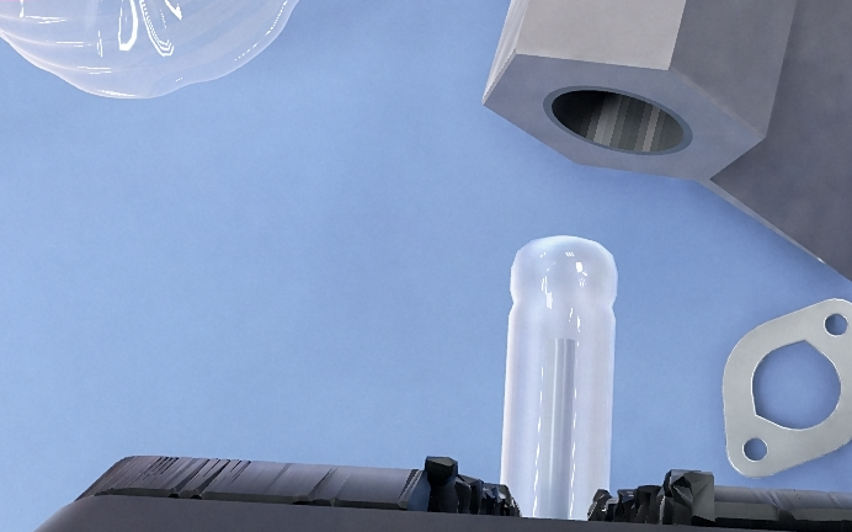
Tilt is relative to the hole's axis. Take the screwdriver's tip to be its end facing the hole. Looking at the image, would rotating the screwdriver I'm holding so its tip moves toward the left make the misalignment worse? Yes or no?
Yes
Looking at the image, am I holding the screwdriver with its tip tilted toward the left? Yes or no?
Yes
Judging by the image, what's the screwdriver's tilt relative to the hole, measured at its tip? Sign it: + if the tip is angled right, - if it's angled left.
-12°
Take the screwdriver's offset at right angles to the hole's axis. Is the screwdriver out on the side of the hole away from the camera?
No
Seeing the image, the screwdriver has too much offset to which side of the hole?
The left
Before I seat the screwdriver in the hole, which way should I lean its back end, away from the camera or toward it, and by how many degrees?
Toward the camera, by 6 degrees.
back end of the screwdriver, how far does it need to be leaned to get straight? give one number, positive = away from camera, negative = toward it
-6°
